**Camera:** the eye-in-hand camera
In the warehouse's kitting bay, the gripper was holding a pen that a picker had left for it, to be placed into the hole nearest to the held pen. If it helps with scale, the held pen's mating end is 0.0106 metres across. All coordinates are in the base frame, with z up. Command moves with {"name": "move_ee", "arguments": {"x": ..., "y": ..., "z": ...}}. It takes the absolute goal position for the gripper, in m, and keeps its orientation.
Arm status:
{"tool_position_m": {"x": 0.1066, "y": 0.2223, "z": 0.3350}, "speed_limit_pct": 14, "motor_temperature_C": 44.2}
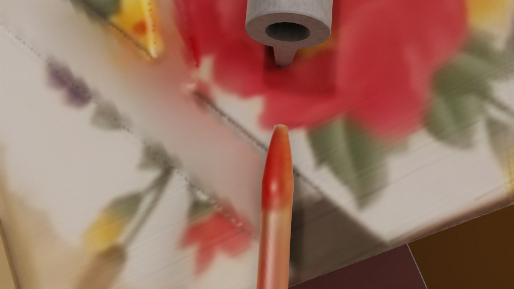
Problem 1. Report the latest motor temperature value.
44.2 C
